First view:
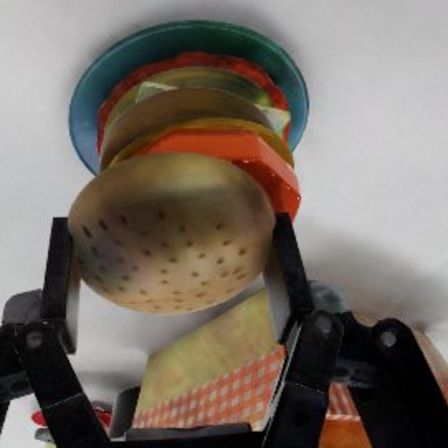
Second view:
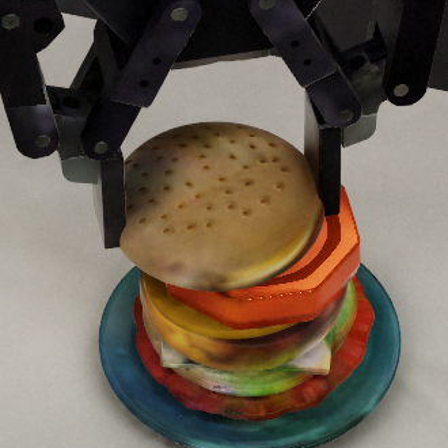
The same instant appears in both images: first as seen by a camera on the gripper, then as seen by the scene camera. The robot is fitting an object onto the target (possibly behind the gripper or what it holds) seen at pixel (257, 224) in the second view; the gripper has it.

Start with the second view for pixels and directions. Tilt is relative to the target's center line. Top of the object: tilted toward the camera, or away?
Away
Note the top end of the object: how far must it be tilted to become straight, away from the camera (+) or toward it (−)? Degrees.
-4°
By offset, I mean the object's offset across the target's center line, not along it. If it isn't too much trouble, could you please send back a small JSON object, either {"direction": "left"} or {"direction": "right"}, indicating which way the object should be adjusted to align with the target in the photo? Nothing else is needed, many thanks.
{"direction": "right"}
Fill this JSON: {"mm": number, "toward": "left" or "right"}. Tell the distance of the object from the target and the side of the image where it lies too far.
{"mm": 13, "toward": "left"}
